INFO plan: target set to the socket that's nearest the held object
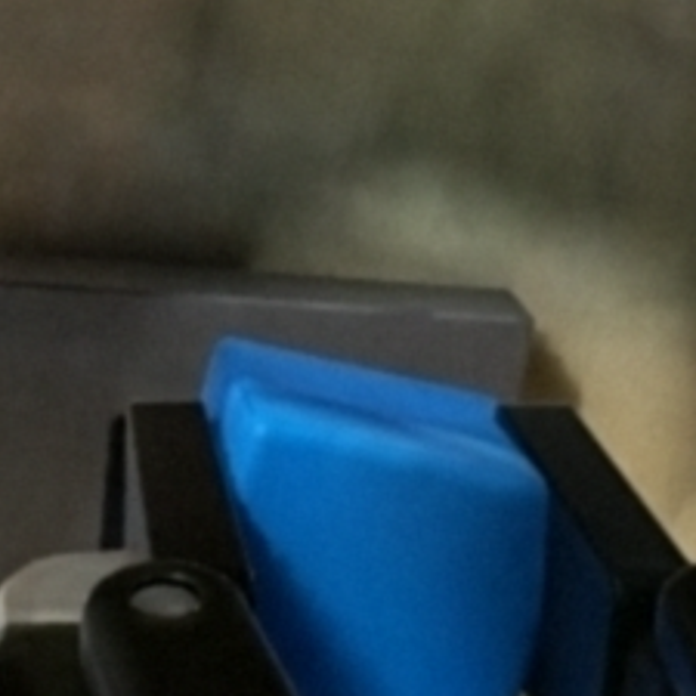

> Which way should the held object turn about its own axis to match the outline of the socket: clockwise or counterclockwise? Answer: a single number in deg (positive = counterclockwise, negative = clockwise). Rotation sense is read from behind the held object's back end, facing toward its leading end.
+9
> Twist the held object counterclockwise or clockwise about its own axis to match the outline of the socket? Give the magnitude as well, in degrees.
Counterclockwise, 9°
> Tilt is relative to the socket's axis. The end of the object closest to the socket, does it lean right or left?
It leans left.
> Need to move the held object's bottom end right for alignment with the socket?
No
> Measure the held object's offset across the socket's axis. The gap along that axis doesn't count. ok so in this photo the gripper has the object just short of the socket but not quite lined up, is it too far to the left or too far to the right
too far to the right
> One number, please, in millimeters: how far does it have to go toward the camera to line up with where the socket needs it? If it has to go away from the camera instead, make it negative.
-19.0 mm
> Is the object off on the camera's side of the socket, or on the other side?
the camera's side
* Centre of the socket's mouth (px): x=221, y=528
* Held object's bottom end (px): x=322, y=493
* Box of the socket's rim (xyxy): [93, 413, 353, 638]
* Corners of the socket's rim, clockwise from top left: x=110, y=413, x=353, y=430, x=327, y=638, x=93, y=622
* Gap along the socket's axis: 41.4 mm
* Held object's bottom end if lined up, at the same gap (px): x=252, y=685
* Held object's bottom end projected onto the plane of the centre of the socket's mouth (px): x=278, y=366
